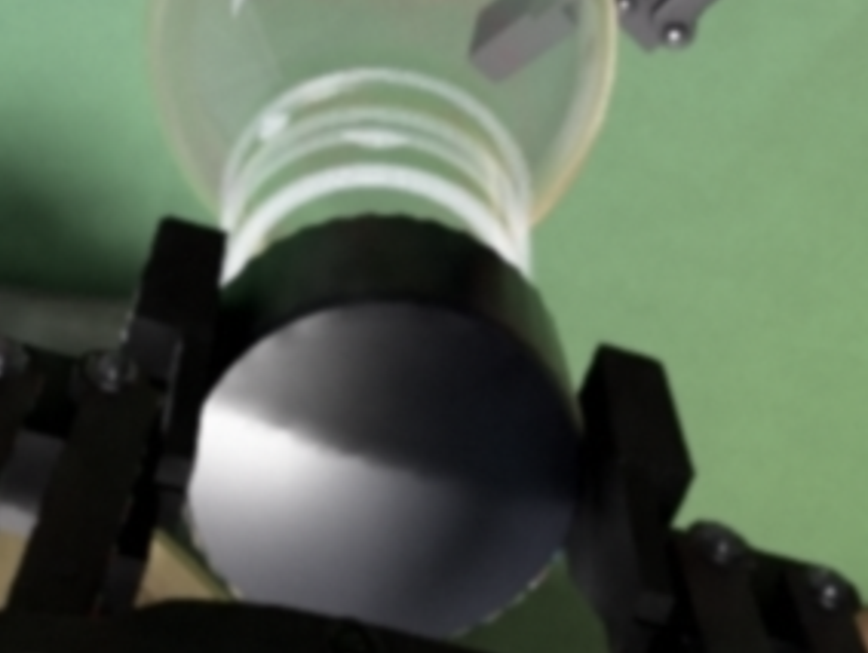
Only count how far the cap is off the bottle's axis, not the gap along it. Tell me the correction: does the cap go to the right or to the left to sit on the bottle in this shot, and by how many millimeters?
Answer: To the left, 0.6 millimeters

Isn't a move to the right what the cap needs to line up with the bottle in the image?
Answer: No

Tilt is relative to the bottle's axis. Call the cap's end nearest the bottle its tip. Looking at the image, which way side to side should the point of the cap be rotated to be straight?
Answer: Right

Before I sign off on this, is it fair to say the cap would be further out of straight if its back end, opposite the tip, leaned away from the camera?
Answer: No

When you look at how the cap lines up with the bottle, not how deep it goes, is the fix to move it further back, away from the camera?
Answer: No

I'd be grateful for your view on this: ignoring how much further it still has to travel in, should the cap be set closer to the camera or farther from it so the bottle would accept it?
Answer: closer

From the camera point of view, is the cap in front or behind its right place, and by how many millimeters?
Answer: Behind, 6.1 mm
